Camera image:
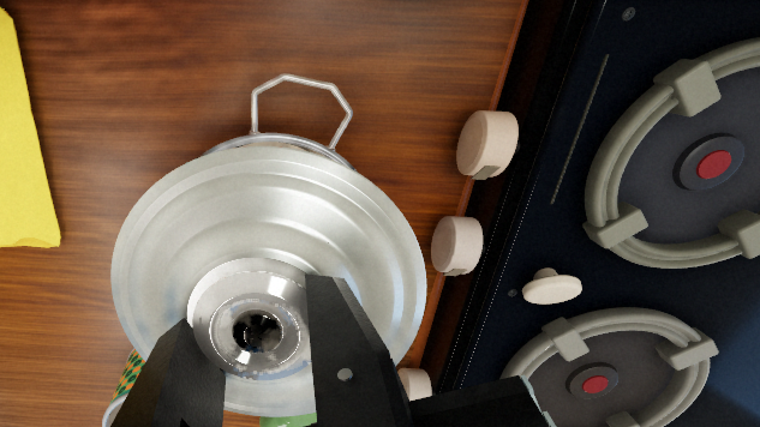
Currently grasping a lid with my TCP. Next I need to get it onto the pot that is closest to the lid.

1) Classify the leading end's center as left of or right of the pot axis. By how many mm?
left, 2 mm
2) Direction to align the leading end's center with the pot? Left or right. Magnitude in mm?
right, 2 mm
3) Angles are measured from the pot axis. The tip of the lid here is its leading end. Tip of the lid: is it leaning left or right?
Right.
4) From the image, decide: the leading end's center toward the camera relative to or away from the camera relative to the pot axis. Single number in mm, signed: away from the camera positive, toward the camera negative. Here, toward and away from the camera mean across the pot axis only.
-15
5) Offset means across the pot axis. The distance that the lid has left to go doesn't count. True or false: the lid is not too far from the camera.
True
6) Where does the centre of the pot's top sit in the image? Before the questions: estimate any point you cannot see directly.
(266, 248)
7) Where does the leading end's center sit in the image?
(261, 301)
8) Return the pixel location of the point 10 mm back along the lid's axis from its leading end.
(258, 320)
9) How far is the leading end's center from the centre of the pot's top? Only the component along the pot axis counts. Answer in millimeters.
69 mm
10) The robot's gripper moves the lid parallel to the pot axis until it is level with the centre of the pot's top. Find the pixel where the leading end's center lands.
(262, 217)
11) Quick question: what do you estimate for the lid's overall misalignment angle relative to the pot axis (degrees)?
4°
